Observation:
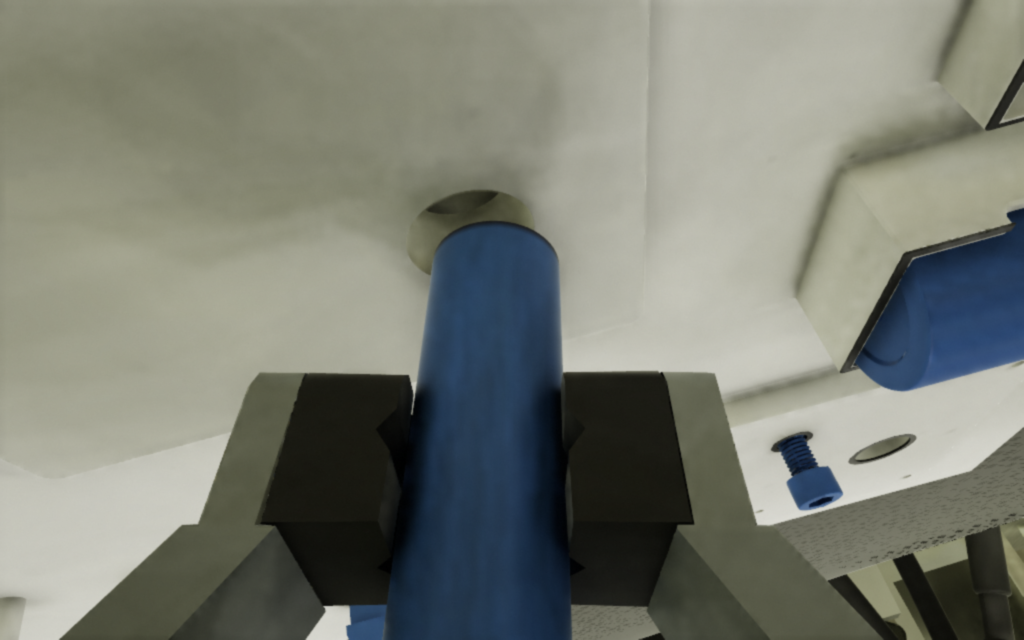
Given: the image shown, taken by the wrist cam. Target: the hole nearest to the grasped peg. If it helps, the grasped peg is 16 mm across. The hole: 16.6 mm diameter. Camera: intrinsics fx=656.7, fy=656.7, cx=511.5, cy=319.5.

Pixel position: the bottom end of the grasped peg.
[496, 264]
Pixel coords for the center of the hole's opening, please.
[471, 239]
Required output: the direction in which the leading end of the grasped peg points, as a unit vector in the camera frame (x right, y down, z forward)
[0.02, -0.78, 0.63]
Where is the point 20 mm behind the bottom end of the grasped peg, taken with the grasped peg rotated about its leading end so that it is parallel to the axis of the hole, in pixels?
[532, 401]
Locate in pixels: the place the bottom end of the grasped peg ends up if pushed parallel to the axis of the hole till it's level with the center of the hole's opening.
[488, 236]
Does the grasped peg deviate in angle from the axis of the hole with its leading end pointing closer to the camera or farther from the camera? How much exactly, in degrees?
6 degrees farther
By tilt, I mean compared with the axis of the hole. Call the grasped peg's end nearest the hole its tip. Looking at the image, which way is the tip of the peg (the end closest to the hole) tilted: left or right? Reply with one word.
right
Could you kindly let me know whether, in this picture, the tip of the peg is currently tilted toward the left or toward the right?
The tip is tilted toward the right.
